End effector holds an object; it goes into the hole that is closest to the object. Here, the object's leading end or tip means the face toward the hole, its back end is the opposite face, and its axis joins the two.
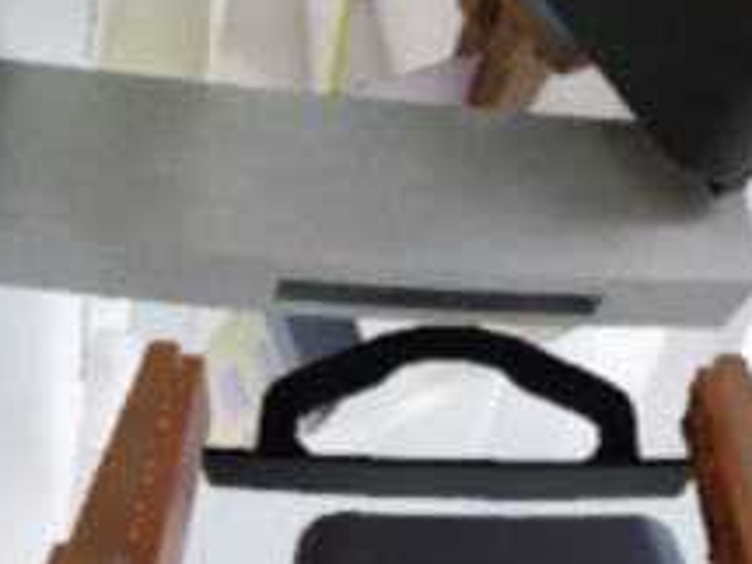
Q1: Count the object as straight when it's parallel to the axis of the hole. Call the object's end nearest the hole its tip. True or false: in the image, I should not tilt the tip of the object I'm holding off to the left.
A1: False

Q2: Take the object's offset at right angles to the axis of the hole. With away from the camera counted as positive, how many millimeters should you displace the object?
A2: 23.8 mm

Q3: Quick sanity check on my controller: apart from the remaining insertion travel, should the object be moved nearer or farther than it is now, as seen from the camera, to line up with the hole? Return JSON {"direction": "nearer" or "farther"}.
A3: {"direction": "farther"}

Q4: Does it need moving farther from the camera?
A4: Yes.

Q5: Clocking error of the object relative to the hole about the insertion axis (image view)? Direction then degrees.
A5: CCW 11 deg

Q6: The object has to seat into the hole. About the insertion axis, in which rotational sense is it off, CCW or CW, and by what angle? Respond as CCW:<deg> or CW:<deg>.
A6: CCW:11

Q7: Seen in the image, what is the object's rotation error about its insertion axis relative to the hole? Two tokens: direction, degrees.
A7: anticlockwise 11

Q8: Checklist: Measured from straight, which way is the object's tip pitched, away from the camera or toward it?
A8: The tip is pitched 8° away from the camera.
